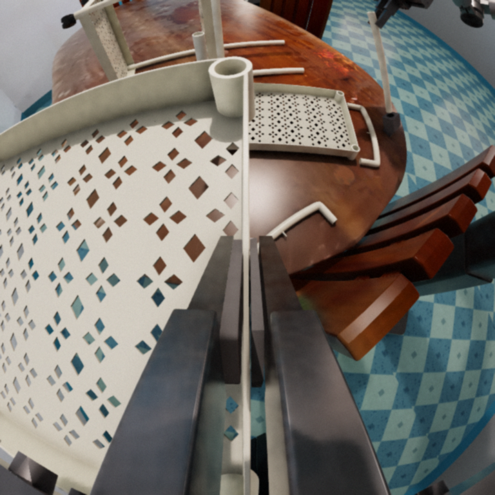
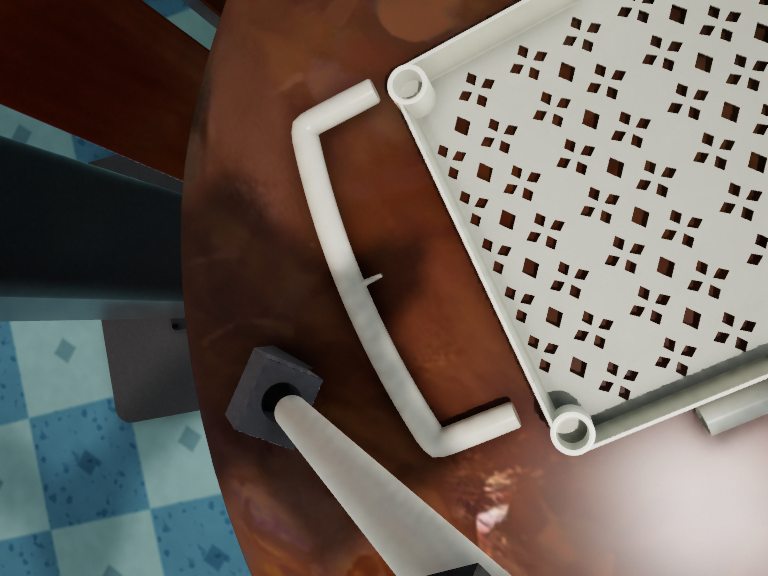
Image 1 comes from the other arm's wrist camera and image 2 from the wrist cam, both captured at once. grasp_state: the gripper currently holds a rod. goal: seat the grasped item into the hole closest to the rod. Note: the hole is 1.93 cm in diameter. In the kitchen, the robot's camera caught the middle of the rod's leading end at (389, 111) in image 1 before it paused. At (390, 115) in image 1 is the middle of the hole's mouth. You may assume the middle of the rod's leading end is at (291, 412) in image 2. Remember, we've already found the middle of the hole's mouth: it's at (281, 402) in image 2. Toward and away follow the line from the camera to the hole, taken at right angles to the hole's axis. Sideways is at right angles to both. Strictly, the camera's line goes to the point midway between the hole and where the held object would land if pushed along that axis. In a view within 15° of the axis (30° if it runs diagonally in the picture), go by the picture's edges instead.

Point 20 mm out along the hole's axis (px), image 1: (389, 108)
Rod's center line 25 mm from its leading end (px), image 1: (388, 102)
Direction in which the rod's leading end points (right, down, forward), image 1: [0.44, 0.46, 0.77]
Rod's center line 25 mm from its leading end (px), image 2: (300, 421)
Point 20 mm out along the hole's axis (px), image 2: (291, 412)
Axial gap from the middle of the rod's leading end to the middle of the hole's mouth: 9.9 mm
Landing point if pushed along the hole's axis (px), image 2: (286, 407)
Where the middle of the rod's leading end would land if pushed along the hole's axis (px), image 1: (389, 114)
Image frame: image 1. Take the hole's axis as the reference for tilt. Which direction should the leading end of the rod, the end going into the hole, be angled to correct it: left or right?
right
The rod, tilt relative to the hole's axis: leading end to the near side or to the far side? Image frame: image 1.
Far side
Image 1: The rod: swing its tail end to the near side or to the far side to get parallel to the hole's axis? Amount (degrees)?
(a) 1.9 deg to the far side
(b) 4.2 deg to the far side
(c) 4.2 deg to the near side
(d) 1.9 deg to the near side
b
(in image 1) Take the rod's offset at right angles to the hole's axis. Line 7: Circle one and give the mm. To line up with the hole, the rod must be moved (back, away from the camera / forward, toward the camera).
Forward, toward the camera, 2.7 mm
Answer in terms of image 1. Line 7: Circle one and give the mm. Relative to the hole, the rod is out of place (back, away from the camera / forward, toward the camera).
Back, away from the camera, 2.7 mm
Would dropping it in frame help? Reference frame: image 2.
No
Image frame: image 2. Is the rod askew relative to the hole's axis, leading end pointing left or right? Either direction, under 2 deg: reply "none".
Right
